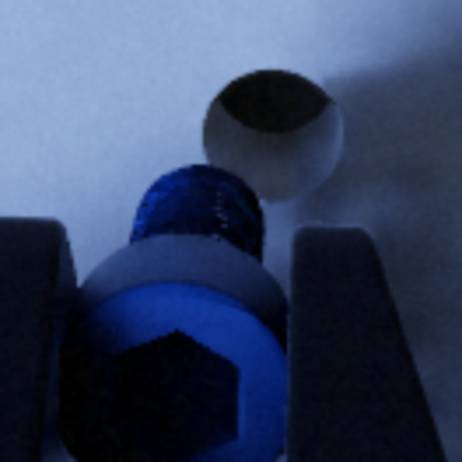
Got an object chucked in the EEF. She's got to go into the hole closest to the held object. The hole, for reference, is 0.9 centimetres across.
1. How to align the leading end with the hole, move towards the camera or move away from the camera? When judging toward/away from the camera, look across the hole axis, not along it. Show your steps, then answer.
Leading end at (200, 223), hole at (272, 136)
Gap along the axis ≈ 8.6 mm
Pushed straight in, it lands at (205, 176)
Its miss has a component of 45.1 px away from the camera
Scale that way ≈ 14.34 px/mm
Offset = 45.1 / 14.34 = 3.1 mm
Answer: towards
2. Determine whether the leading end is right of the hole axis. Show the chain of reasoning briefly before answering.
Leading end at (200, 223), hole at (272, 136)
Gap along the axis ≈ 8.6 mm
Pushed straight in, it lands at (205, 176)
Its miss has a component of 64.6 px left
Scale that way ≈ 15.2 px/mm
Offset = 64.6 / 15.2 = 4.2 mm
Answer: no
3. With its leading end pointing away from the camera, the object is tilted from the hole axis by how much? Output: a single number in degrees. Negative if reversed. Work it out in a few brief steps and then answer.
If it were straight, the object would be seen about 21° from end-on
It's seen about 18° from end-on
Its back end leans 21 - 18 = 3° towards the camera, so its leading end points away from the camera
Answer: 3
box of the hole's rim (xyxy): [204, 71, 341, 201]
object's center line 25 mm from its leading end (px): (176, 374)
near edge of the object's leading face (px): (204, 161)
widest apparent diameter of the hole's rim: 138 px
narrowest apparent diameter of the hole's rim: 128 px
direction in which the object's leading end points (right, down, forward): [0.04, -0.28, 0.96]
